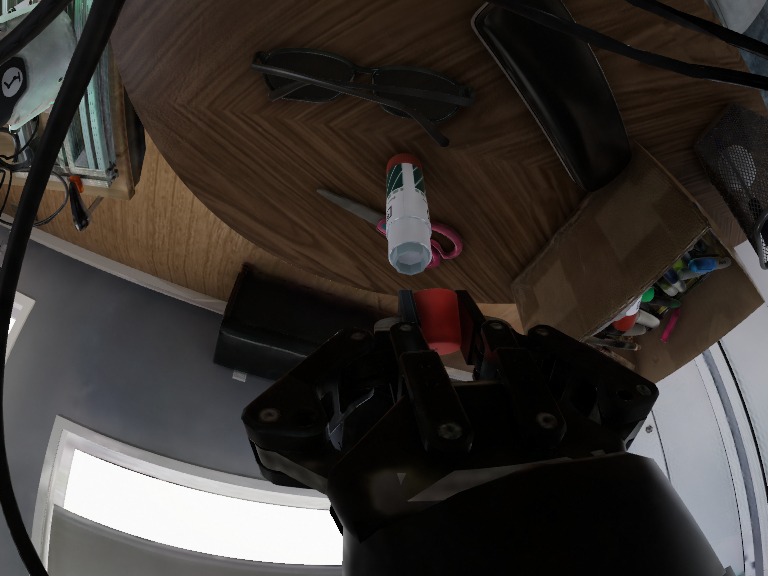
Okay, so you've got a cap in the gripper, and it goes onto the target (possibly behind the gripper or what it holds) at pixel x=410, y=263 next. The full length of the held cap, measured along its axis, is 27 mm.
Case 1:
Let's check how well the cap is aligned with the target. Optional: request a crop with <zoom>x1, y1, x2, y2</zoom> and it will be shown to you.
<zoom>350, 240, 490, 380</zoom>
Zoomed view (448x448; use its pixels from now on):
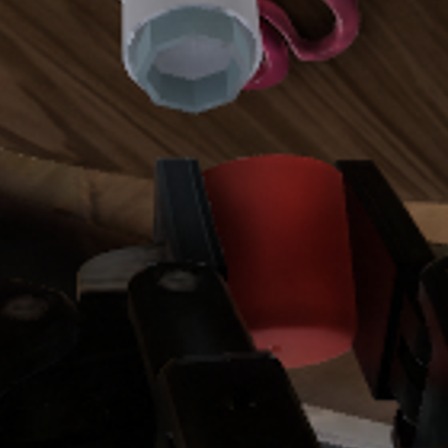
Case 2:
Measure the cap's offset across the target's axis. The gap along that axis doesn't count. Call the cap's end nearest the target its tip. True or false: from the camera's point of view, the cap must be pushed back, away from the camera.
False
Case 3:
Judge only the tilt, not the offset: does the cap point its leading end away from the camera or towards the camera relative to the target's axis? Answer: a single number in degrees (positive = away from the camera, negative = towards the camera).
-13
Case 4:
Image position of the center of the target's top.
[193, 74]
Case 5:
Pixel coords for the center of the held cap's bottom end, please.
[264, 190]
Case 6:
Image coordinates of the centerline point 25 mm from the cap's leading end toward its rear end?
[276, 340]
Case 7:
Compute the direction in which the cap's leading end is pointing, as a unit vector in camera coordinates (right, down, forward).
[-0.02, -0.89, 0.45]
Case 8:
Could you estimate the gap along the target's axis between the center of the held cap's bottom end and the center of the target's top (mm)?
17.7 mm
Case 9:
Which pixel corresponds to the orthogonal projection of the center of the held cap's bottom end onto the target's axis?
[198, 157]
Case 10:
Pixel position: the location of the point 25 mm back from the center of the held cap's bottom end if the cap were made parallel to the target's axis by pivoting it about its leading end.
[276, 324]
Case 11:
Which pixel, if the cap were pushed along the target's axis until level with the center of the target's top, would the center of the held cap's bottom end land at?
[255, 109]
